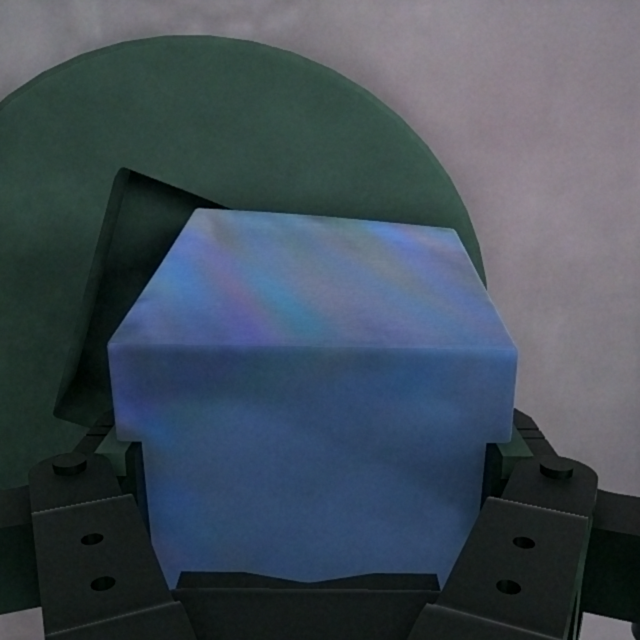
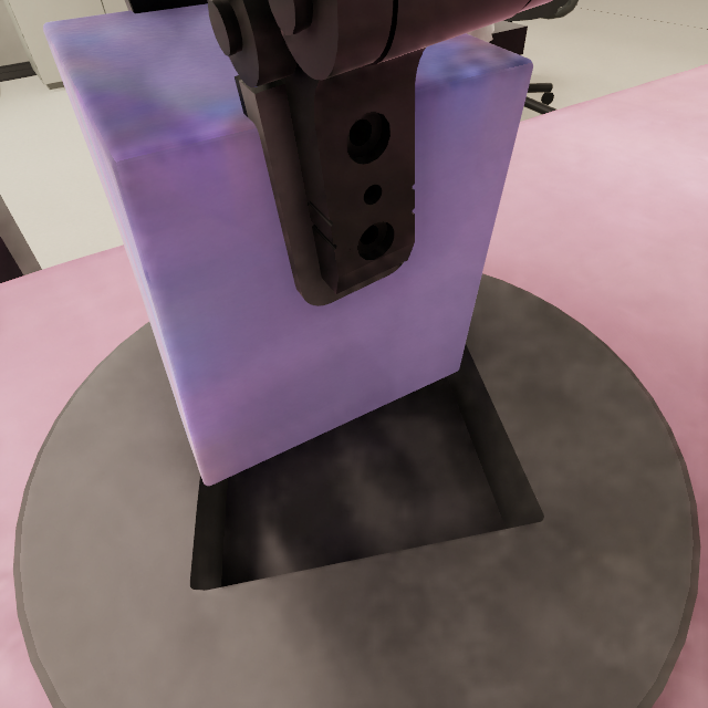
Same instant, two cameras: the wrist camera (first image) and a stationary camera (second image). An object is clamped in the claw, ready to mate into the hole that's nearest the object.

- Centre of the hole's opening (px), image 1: [207, 340]
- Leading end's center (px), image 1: [321, 343]
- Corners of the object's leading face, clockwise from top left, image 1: [194, 207], [463, 221], [433, 462], [197, 450]
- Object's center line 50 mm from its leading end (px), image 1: [321, 436]
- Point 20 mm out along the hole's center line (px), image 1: [200, 371]
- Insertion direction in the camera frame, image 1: [-0.06, -0.35, 0.93]
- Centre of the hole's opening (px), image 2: [350, 422]
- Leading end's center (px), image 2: [294, 340]
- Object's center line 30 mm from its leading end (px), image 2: [283, 254]
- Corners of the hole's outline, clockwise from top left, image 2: [210, 346], [452, 315], [552, 531], [189, 591]
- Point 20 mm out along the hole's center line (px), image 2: [346, 368]
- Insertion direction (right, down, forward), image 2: [0.04, 0.72, 0.69]
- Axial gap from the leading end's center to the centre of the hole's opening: 0.46 cm
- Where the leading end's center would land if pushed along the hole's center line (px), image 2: [295, 352]
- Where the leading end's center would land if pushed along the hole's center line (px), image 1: [320, 337]
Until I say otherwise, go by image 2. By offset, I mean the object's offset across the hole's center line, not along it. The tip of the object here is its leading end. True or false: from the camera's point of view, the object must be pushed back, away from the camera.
False
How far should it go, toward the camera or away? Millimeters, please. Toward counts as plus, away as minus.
+29.0 mm
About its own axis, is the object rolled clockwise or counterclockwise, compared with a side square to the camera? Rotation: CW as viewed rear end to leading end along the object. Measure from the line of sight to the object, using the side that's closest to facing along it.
Counterclockwise
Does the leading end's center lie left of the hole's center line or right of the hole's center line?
Left
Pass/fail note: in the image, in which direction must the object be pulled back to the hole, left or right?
Right
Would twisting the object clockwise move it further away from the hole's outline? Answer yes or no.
No
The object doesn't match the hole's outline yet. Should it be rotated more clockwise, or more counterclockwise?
It should be rotated more clockwise.
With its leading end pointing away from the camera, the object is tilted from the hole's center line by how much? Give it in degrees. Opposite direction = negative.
3
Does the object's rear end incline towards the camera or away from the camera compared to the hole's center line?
Towards
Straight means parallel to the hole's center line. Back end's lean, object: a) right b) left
a
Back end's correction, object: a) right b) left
b
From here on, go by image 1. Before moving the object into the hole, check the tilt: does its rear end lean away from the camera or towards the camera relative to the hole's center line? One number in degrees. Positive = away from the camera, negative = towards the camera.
1
